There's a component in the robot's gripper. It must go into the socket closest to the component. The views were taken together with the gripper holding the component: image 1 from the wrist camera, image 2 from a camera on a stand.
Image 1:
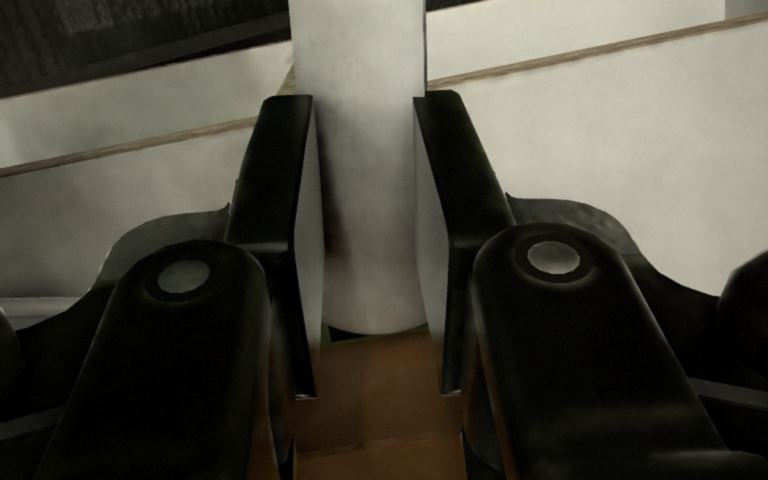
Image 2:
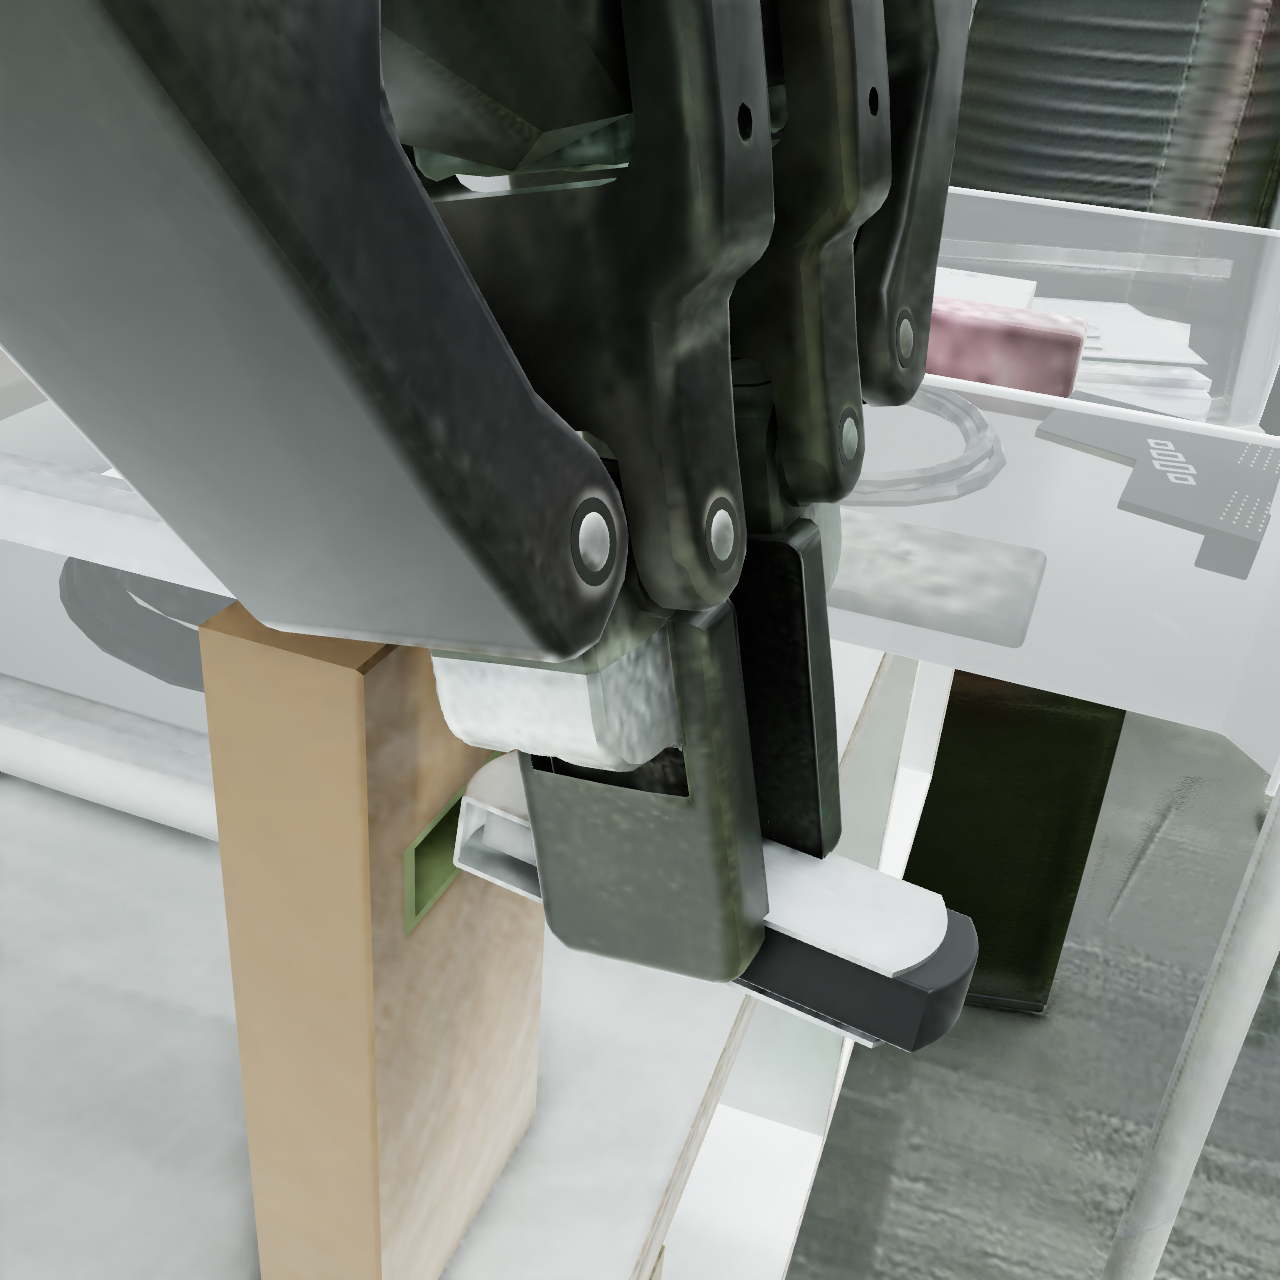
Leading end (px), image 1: (377,330)
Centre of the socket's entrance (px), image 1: (377,320)
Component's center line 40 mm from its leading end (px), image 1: (364,74)
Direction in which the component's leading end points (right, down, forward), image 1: [0.04, 0.93, 0.35]
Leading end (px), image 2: (472,790)
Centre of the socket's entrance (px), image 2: (455,837)
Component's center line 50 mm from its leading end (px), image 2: (905,968)
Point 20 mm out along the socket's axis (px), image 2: (619,887)
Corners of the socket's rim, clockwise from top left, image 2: (492,761), (491,826), (415,918), (414,848)
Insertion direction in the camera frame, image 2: [-0.93, -0.23, 0.28]
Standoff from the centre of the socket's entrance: 2.1 mm
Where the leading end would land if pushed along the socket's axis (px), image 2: (455,785)
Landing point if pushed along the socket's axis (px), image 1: (379,341)
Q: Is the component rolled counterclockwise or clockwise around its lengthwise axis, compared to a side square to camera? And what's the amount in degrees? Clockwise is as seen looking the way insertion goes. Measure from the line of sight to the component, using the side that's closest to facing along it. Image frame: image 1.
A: Clockwise, 8 deg
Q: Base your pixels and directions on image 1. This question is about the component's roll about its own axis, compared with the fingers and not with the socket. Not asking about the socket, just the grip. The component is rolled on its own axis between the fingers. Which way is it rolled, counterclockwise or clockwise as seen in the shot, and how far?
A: Clockwise, 9°
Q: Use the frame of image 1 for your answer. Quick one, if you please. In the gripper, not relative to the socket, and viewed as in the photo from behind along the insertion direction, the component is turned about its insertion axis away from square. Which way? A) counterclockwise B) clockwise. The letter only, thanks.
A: B
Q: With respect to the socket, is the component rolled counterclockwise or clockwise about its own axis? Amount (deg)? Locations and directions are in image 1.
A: Clockwise, 10 deg
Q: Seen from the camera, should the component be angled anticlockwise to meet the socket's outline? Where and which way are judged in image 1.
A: Yes
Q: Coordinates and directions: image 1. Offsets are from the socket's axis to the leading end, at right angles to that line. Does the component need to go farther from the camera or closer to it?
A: Farther from the camera, by 7.2 mm.
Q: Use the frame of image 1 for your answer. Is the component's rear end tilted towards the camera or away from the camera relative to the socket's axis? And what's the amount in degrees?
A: Away, 1 deg
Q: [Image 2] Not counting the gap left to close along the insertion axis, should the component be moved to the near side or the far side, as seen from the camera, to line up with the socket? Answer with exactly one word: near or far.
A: far
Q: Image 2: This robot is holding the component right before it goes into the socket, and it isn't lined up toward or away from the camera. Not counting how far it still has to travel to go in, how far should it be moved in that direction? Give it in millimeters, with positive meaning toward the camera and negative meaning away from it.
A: -4.6 mm
